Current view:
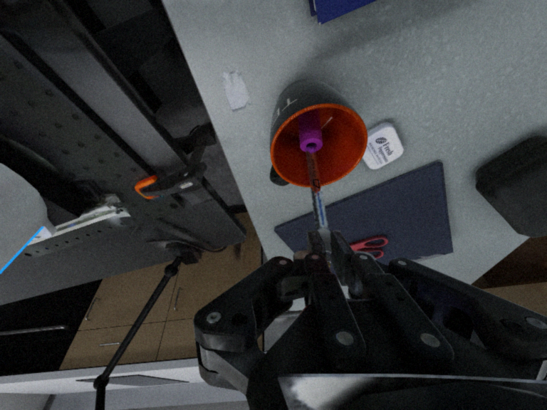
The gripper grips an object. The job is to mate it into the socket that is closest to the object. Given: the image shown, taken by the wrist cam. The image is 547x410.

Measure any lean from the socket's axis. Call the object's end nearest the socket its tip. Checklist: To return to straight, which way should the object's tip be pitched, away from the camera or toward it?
The tip should be pitched 14° toward the camera.
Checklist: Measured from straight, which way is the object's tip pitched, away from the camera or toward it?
The tip is pitched 14° away from the camera.
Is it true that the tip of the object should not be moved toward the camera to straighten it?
No
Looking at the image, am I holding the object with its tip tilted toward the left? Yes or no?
Yes
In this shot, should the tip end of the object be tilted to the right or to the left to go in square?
It should be tilted to the right.
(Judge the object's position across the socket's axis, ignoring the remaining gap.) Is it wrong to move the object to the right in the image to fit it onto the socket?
No
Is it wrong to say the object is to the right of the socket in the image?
Yes
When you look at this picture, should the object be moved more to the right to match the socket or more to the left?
right
